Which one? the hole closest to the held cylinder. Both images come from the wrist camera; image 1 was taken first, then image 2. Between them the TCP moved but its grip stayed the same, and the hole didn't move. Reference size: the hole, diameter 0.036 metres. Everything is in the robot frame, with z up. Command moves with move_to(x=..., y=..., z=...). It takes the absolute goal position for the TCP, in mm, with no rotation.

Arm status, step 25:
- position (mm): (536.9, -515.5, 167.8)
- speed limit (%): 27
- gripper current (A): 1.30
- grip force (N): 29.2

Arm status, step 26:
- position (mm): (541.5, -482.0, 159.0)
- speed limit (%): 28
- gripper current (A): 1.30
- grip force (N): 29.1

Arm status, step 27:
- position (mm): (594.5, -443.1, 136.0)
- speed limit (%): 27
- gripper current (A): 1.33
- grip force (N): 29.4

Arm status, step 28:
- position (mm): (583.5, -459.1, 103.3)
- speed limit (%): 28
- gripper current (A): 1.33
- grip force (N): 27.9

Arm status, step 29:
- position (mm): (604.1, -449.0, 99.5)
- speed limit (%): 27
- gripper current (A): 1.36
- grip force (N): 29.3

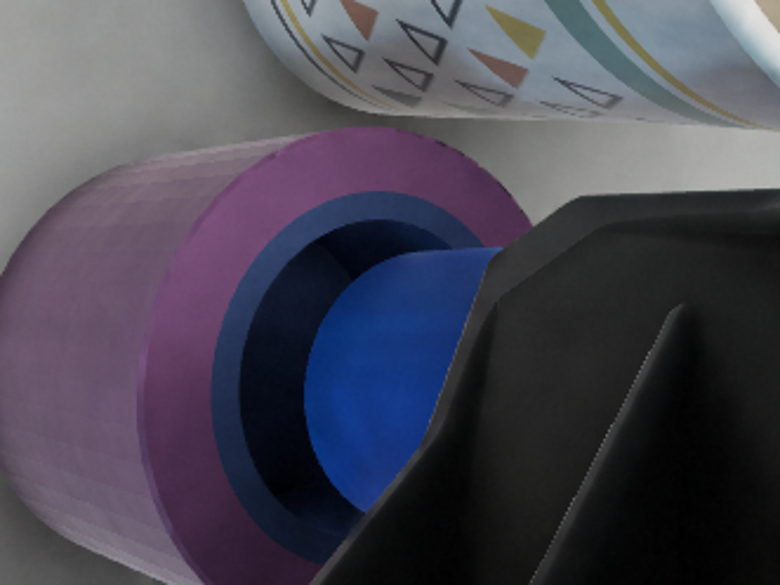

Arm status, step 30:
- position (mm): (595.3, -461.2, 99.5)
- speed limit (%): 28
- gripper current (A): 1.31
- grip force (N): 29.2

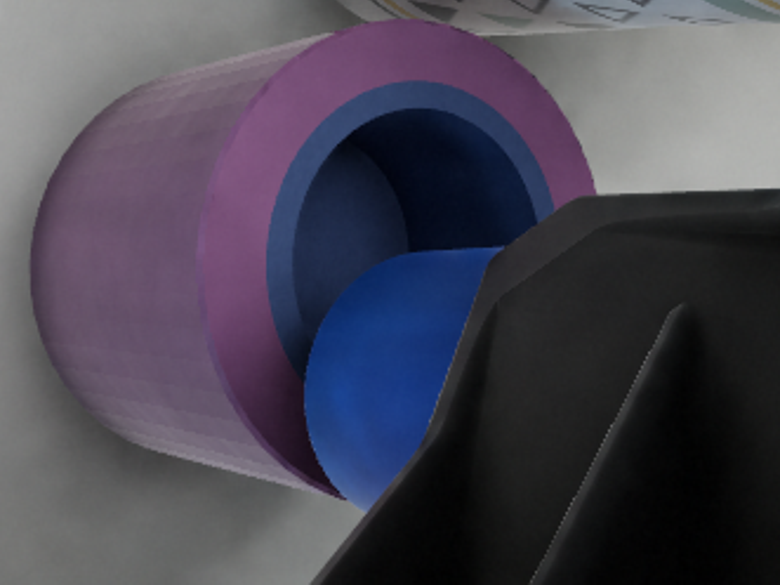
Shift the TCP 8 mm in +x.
move_to(x=603.3, y=-461.2, z=99.5)
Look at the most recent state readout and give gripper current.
1.31 A
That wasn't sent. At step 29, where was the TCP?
(604.1, -449.0, 99.5)
